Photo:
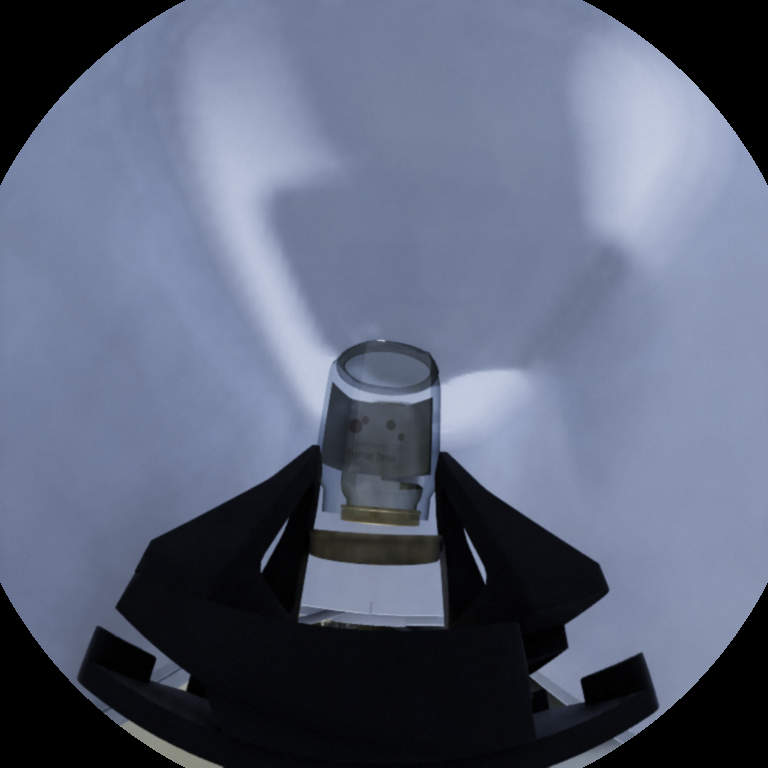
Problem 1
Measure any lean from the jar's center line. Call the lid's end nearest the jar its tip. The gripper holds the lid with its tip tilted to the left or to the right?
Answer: The tip is tilted to the left.
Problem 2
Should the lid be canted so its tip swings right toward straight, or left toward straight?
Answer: Right
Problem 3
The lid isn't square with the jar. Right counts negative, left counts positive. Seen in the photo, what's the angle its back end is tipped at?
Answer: -2.0°
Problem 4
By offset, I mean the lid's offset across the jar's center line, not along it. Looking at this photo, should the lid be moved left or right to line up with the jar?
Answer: It should be moved left.
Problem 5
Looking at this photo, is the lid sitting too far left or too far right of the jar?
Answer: It's sitting too far right.
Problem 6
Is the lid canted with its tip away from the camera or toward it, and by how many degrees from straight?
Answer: Tip away from the camera, 3.8°
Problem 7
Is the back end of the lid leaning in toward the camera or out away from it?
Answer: toward
